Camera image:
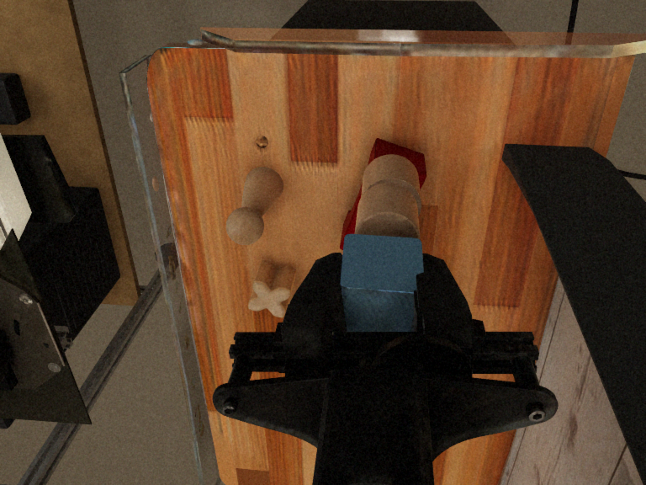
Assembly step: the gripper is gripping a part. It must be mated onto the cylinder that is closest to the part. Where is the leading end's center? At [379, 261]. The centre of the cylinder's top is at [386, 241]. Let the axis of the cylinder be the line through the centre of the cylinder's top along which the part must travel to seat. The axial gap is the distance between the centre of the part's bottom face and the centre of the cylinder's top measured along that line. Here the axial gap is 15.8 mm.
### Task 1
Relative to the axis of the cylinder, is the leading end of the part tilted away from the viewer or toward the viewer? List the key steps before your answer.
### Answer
Leading end at [379, 261]
20 mm back along its center line: [379, 298]
If it were straight, that would be at [378, 290]
The difference has a component of 8.3 px away from the viewer
At about 2.09 px/mm, that's 8.3 / 2.09 = 4.0 mm
Its back end leans asin(4.0 / 20) = 12° that way, so its leading end points toward the viewer
Answer: Toward
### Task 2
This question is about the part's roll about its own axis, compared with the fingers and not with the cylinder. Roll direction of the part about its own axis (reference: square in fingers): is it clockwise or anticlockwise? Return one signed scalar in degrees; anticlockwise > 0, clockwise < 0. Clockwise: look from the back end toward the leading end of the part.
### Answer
-7
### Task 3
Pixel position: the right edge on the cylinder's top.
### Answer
[420, 242]
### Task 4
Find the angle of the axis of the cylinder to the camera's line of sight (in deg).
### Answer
32
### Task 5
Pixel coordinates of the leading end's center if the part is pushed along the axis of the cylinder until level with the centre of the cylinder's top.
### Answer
[380, 241]
